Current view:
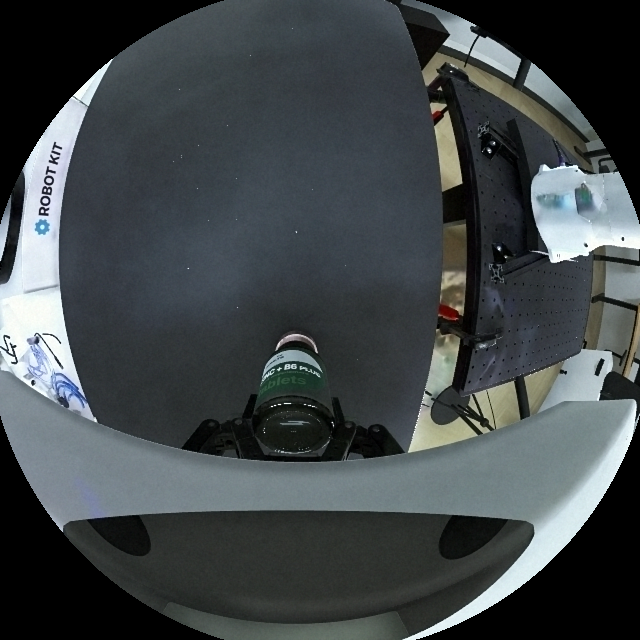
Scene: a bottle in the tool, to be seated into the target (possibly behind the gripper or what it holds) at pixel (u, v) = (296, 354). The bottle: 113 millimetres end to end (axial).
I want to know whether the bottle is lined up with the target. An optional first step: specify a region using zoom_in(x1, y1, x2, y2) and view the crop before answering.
zoom_in(220, 260, 390, 430)
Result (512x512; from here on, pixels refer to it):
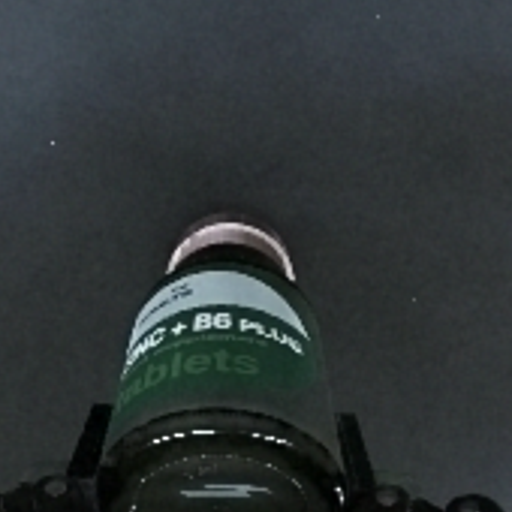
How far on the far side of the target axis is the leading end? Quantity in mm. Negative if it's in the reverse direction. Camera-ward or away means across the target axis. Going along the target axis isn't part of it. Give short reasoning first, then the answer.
Leading end at [228, 298], target at [229, 284]
Gap along the axis ≈ 25.0 mm
Pushed straight in, it lands at [229, 274]
Its miss has a component of 9.4 px nearer to the camera
Scale that way ≈ 2.22 px/mm
Offset = 9.4 / 2.22 = 4.2 mm
So: -4.2
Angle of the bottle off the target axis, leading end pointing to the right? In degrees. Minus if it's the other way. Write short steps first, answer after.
Leading end at [228, 298]
50 mm back along its center line: [225, 374]
If it were straight, that would be at [227, 360]
The difference has a component of 2.2 px to the left
At about 3.15 px/mm, that's 2.2 / 3.15 = 0.7 mm
Its tail end leans asin(0.7 / 50) = 1° that way, so its leading end points to the right
So: 1
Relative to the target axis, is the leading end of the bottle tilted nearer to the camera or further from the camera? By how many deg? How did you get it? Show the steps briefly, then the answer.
Leading end at [228, 298]
50 mm back along its center line: [225, 374]
If it were straight, that would be at [227, 360]
The difference has a component of 14.4 px further from the camera
At about 2.73 px/mm, that's 14.4 / 2.73 = 5.3 mm
Its tail end leans asin(5.3 / 50) = 6° that way, so its leading end points nearer to the camera
So: 6° nearer
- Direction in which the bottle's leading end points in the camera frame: [-0.07, -0.34, 0.94]
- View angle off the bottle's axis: 29°
